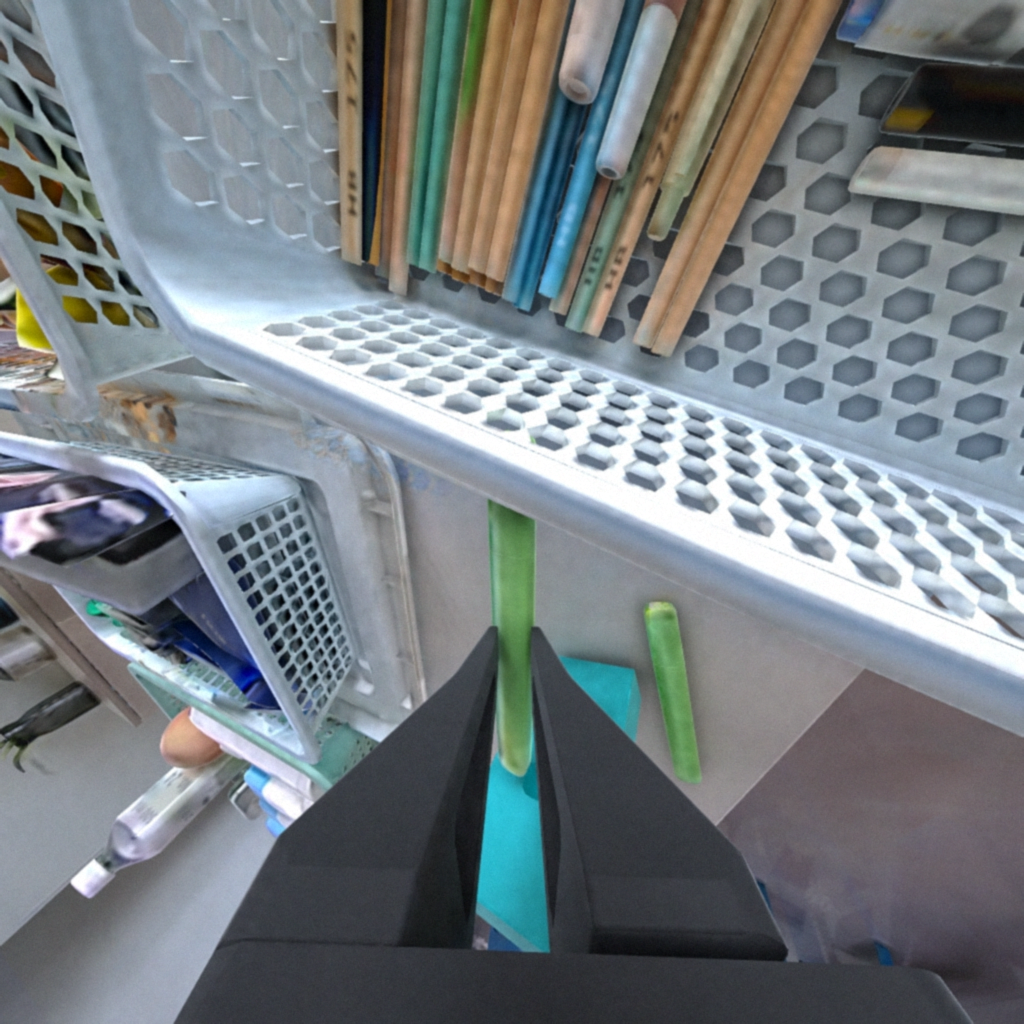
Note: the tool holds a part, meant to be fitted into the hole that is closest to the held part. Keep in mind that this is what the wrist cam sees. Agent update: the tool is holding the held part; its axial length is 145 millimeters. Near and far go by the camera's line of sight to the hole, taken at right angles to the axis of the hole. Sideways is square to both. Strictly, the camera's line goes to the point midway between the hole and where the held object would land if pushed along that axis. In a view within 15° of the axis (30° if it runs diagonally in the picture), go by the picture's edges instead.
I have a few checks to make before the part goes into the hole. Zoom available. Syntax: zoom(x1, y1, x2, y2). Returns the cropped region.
zoom(420, 660, 630, 870)
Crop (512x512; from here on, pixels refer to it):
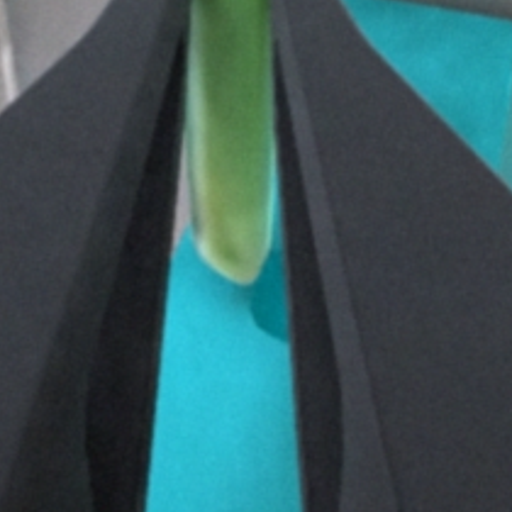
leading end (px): (231, 253)
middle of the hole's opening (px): (300, 297)
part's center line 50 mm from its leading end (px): (228, 49)
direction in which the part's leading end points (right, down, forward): [0.01, 0.94, 0.34]
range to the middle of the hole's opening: 19.1 cm
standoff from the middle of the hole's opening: 18 mm
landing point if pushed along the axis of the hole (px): (259, 312)
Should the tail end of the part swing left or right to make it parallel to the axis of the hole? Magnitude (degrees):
left, 15.5°
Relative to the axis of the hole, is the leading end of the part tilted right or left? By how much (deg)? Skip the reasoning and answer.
left, 15.5°
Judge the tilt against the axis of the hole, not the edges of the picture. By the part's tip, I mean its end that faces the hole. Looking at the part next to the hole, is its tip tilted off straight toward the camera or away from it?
Its tip is tilted off away from the camera.
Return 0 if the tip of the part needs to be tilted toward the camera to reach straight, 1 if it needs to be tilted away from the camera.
0
